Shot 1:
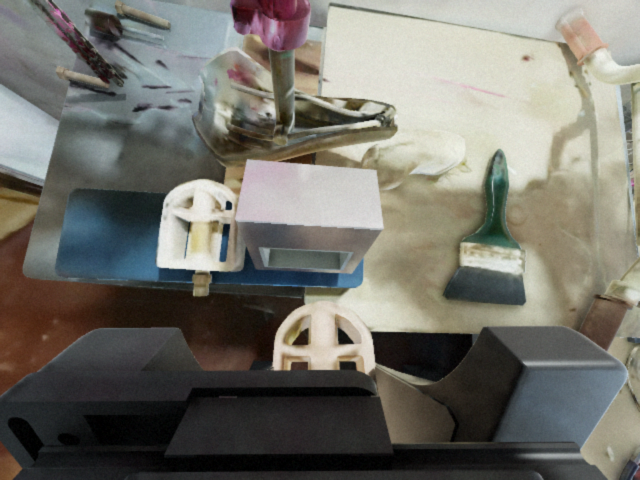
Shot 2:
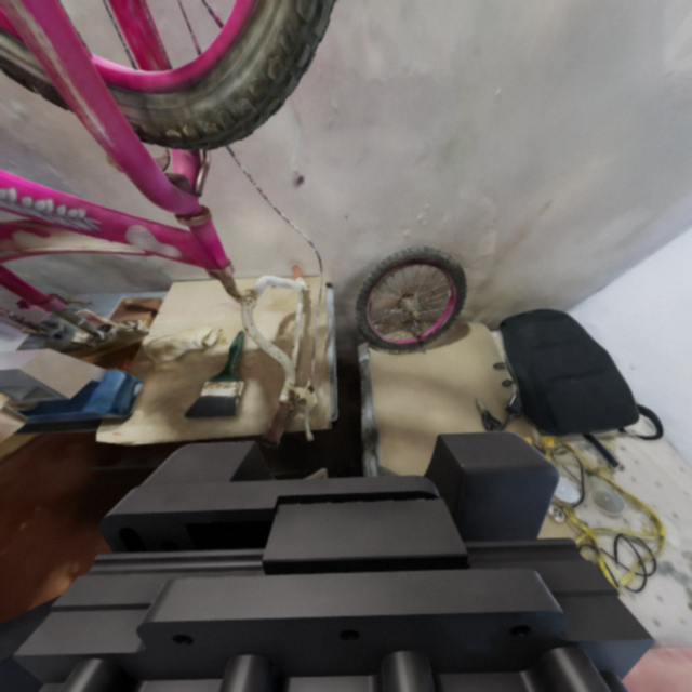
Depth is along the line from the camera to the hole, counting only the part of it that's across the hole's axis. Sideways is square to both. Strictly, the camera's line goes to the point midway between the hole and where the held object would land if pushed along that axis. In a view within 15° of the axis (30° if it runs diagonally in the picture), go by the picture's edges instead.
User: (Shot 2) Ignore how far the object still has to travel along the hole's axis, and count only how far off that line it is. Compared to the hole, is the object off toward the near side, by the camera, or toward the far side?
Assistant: Toward the near side, 12.6 mm.
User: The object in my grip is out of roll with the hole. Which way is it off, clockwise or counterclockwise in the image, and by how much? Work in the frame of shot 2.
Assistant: Counterclockwise, by 6°.
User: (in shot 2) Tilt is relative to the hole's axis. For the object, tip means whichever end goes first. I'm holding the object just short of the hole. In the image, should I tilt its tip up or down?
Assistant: Up
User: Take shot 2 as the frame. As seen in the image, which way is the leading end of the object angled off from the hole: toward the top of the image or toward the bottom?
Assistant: bottom
